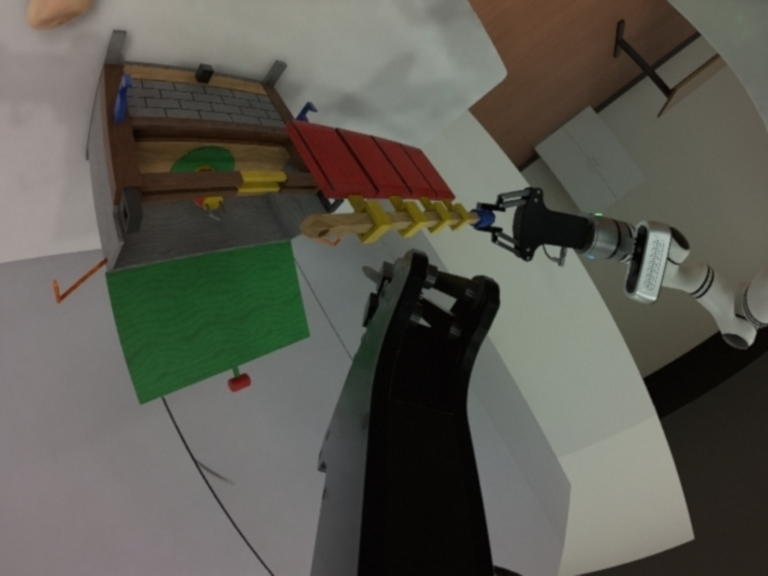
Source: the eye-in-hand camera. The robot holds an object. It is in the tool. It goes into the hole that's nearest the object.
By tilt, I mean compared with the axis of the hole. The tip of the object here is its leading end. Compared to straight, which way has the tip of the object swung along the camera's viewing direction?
Away from the camera
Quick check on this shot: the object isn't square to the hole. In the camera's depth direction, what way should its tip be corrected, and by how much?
Toward the camera, 19°
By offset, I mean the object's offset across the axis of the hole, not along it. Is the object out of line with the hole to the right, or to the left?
right
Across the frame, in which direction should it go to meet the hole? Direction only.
left
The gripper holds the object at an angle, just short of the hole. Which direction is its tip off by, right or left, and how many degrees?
Left, 19 degrees
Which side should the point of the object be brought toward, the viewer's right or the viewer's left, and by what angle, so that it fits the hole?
The viewer's right, 19°
